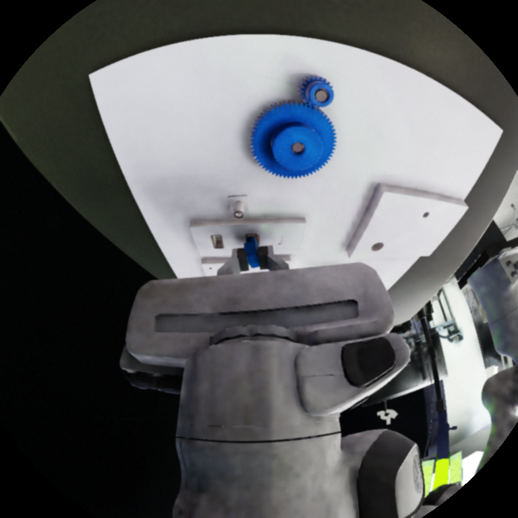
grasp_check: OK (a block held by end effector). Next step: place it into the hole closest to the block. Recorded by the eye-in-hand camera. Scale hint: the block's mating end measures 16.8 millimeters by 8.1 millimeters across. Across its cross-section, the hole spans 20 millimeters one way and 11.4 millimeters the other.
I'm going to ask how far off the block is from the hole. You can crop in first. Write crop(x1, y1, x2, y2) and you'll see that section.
crop(210, 200, 310, 300)
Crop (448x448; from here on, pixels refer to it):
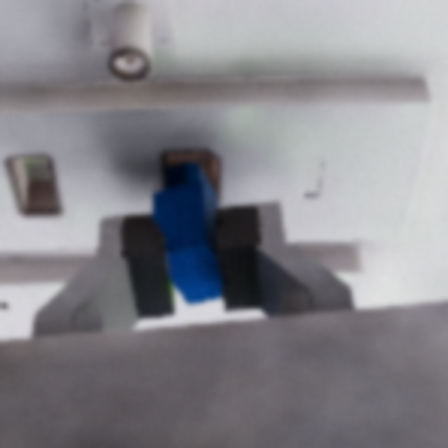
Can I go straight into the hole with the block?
Not yet. Twist the block 19° clockwise, as seen from its back end. Then guide it straight in.
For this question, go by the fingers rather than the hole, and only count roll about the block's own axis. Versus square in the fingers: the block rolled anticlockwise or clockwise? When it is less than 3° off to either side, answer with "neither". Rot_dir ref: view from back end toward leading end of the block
Anticlockwise
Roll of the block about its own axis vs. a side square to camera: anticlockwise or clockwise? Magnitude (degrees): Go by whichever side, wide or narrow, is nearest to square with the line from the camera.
19° anticlockwise
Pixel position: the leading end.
(192, 184)
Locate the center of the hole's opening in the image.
(192, 181)
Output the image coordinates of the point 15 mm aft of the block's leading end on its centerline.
(195, 236)
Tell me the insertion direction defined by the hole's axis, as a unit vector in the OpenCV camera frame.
[-0.04, -0.82, 0.57]
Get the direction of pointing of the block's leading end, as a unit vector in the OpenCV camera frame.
[-0.06, -0.82, 0.57]
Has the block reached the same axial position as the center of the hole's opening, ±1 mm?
Yes
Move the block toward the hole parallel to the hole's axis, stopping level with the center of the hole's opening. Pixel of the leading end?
(192, 183)
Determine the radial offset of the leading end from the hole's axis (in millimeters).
1
